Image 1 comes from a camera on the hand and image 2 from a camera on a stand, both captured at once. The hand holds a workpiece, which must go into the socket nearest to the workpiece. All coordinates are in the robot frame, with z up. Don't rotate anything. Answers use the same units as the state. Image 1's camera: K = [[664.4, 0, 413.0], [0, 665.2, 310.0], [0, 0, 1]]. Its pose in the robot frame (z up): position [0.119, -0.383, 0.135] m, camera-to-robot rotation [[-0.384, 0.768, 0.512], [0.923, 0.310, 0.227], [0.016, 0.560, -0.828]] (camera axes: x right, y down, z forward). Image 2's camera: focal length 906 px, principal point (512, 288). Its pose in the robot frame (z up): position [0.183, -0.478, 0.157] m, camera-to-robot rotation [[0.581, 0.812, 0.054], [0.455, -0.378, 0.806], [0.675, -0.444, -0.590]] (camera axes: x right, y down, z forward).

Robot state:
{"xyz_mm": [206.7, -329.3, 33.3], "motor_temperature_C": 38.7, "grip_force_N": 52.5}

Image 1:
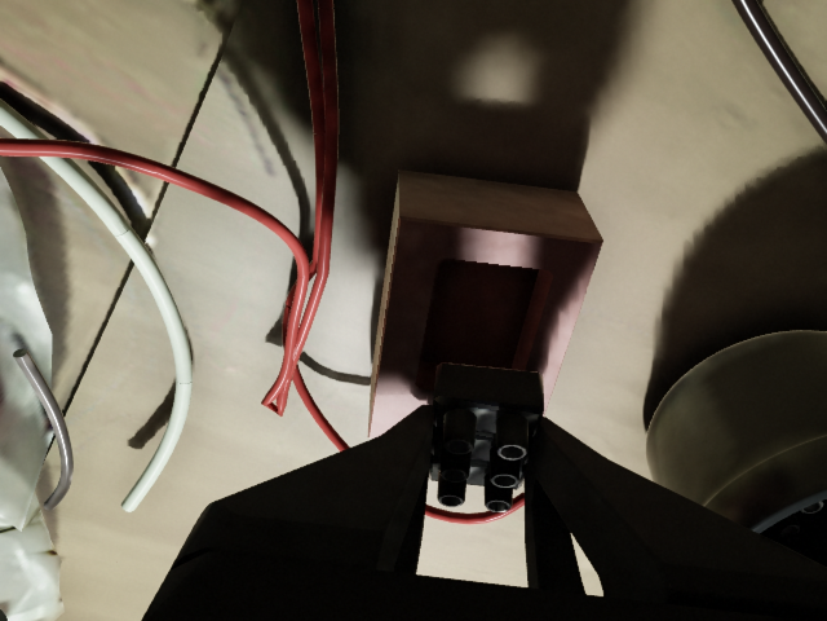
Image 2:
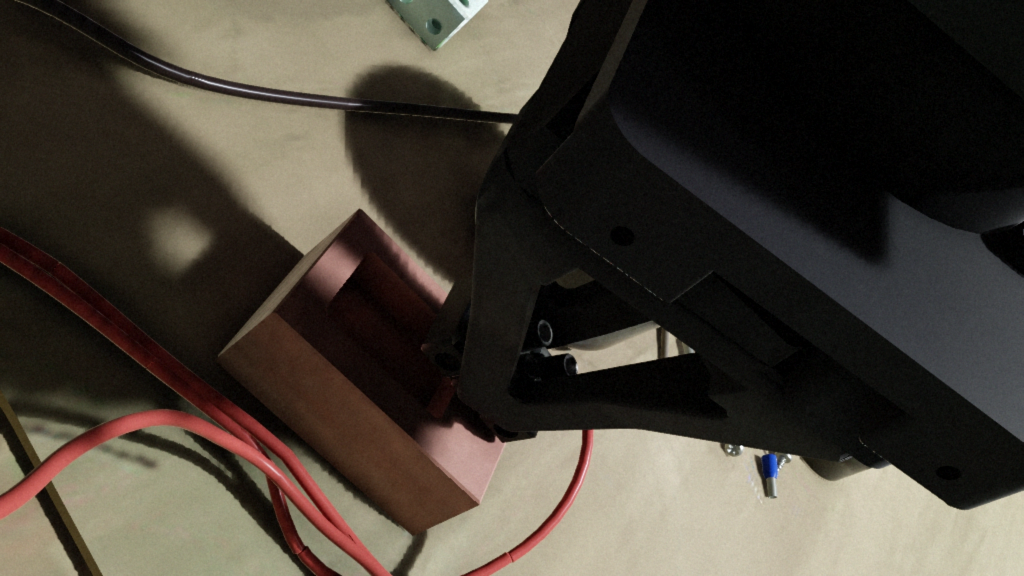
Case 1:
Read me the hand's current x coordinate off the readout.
206.7 mm
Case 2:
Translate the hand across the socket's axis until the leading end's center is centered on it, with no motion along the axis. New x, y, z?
[192.3, -336.1, 33.3]
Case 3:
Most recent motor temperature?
38.7 C
